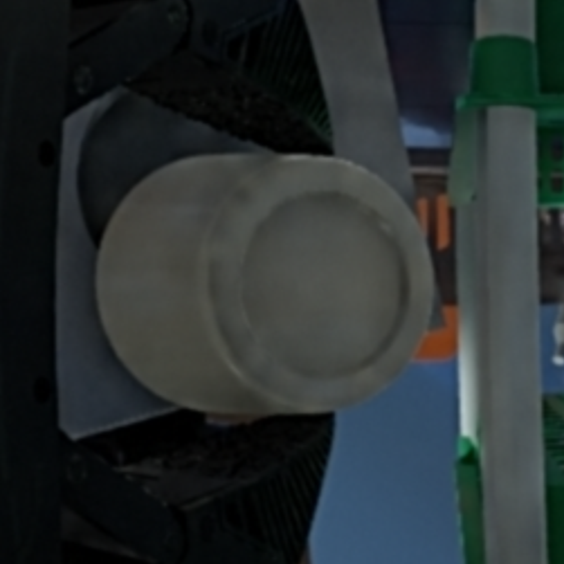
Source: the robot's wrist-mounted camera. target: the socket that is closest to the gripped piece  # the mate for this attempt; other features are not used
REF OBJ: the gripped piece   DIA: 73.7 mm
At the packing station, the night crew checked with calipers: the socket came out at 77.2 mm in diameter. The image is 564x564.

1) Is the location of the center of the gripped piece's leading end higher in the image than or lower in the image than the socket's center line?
lower
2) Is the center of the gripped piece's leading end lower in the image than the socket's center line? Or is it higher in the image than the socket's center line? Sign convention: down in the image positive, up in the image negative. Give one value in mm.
31
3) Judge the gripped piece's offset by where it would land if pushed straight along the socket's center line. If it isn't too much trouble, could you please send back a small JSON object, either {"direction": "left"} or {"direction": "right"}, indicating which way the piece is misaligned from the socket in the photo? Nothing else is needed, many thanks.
{"direction": "right"}
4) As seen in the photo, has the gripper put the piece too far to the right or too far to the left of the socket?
It has put it too far to the right.
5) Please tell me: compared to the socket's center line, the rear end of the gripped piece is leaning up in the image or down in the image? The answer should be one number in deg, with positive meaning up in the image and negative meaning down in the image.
0
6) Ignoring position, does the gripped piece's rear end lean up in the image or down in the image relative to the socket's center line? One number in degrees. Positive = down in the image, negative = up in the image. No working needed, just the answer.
0
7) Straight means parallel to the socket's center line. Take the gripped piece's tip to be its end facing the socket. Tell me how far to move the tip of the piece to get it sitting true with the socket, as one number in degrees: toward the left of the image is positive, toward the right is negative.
-4°
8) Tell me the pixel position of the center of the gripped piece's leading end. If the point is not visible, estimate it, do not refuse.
[219, 283]
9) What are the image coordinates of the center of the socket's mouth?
[201, 177]
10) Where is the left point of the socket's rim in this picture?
[76, 163]
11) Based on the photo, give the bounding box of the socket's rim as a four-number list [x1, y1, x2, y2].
[77, 52, 319, 307]
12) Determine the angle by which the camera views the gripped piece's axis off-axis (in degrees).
15
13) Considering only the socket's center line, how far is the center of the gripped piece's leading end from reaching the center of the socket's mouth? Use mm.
Unclear from nearly end-on: probably 0 to 16 mm. A side view would settle it.
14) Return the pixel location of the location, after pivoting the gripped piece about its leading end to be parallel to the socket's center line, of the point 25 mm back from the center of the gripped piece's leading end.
[238, 283]
